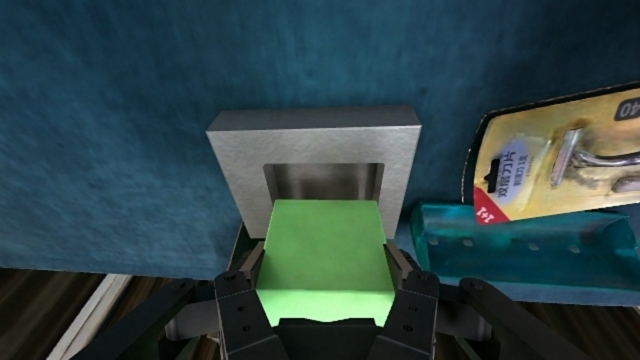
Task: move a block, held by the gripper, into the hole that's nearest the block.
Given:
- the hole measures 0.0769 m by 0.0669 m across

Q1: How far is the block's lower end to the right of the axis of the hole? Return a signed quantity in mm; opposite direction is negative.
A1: 1.4
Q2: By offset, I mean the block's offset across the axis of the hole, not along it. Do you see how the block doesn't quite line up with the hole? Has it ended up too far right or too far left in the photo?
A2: It's ended up too far right.
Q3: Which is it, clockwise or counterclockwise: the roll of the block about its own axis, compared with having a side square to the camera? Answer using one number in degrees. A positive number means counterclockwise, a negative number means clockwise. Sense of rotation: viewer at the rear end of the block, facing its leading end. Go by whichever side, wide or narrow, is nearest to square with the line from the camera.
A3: 2
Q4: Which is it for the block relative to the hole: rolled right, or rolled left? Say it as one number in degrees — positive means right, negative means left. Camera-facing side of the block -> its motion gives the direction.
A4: 2
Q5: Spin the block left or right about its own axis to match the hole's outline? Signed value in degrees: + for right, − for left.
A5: -2
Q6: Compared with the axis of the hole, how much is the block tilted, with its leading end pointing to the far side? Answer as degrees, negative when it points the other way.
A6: 5
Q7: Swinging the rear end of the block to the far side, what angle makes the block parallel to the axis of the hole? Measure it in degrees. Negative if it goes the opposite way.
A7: 5
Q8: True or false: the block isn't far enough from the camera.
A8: False
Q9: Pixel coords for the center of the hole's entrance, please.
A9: [324, 200]
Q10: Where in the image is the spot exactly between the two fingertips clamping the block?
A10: [325, 256]
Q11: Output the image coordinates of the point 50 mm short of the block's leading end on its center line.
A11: [322, 291]
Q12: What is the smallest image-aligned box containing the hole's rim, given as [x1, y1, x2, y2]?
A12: [260, 161, 385, 229]
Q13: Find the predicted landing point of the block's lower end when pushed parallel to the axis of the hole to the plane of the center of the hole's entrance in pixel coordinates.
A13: [325, 224]
